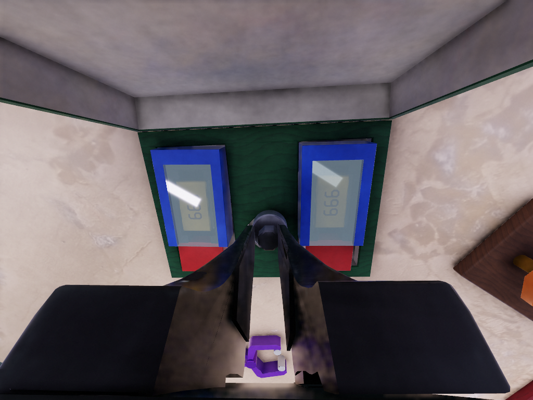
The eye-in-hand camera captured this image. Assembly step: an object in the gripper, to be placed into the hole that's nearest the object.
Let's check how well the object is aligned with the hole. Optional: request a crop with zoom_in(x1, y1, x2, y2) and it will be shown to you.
zoom_in(220, 170, 330, 280)
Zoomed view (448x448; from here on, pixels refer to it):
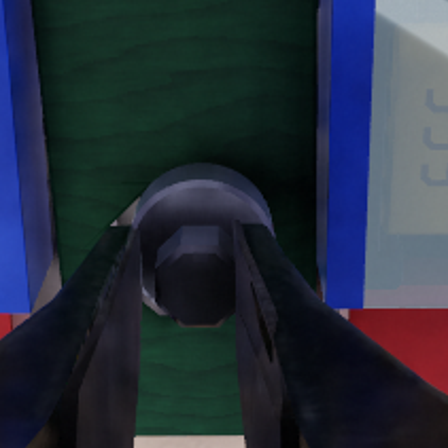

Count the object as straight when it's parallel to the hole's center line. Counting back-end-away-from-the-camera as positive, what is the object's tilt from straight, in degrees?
-7 degrees

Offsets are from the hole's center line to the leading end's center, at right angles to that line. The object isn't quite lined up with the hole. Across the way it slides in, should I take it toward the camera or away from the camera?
away

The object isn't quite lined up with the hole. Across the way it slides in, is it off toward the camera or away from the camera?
toward
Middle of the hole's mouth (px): (185, 253)
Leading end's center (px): (202, 228)
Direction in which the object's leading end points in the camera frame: [0.03, -0.22, 0.97]
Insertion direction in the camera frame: [0.05, -0.34, 0.94]
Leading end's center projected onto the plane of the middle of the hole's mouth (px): (203, 216)
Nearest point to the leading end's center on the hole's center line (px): (184, 266)
